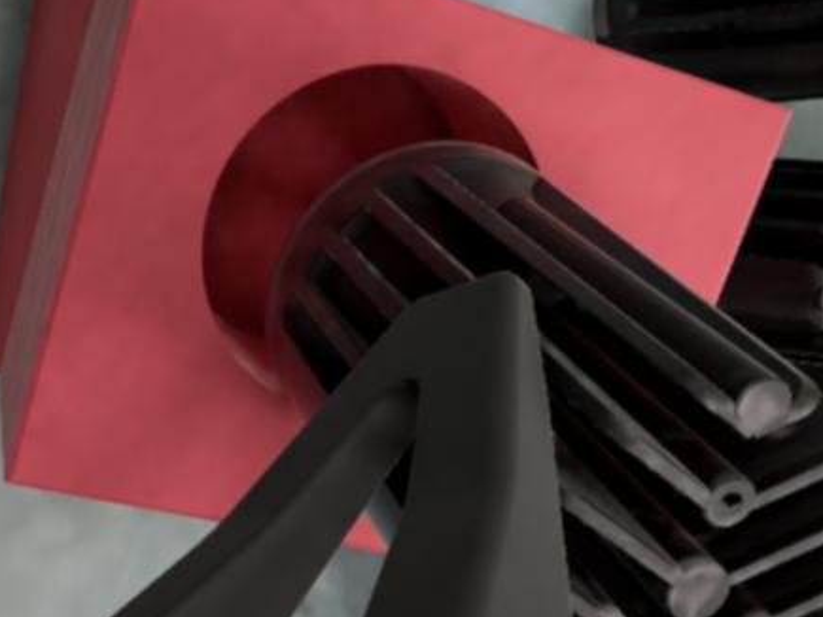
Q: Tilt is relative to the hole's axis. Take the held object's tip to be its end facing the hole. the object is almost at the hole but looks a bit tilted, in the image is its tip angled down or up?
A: its tip is angled up.
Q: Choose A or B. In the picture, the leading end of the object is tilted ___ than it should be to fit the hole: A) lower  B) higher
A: B
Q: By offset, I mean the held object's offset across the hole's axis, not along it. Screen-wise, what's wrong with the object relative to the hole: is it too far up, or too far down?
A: It's too far down on the screen.
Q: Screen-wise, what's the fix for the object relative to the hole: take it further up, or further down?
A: Take it further up on the screen.
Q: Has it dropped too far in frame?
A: Yes
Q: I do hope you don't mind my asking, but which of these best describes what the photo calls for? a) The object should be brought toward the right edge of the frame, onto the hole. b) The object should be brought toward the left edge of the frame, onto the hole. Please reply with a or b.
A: b
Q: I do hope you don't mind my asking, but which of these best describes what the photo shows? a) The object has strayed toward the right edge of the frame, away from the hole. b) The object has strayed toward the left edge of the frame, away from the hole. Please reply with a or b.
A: a
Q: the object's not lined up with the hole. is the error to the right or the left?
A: to the right
